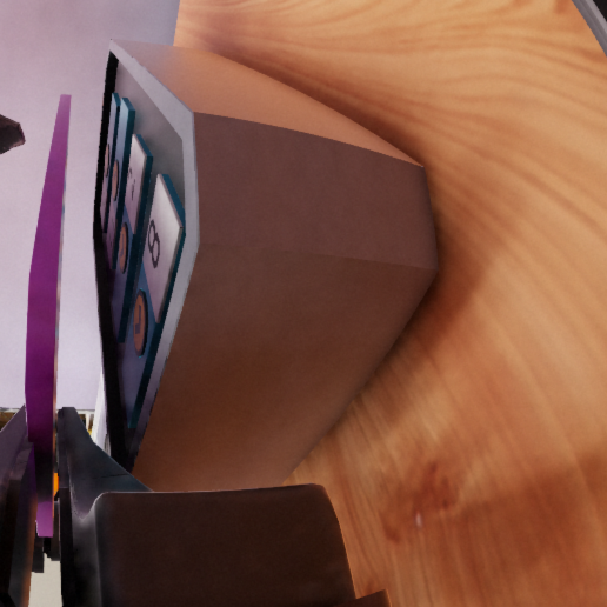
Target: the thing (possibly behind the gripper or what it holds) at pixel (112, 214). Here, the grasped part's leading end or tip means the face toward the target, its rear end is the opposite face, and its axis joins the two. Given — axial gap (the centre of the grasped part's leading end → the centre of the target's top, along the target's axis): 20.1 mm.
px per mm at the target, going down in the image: 2.4
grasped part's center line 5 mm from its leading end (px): (49, 279)

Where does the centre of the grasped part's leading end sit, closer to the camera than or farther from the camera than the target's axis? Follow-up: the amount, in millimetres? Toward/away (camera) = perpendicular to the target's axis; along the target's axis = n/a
Hard to tell from this view: somewhere between 10.0 mm farther and 25.0 mm farther. I'd look again from closer, or from another side.

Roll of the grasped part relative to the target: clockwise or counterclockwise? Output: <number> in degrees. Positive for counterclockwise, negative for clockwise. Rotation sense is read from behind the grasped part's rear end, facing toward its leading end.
-0.6
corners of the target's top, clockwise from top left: (108, 35), (223, 140), (113, 524), (91, 229)
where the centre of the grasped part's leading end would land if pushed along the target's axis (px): (104, 280)
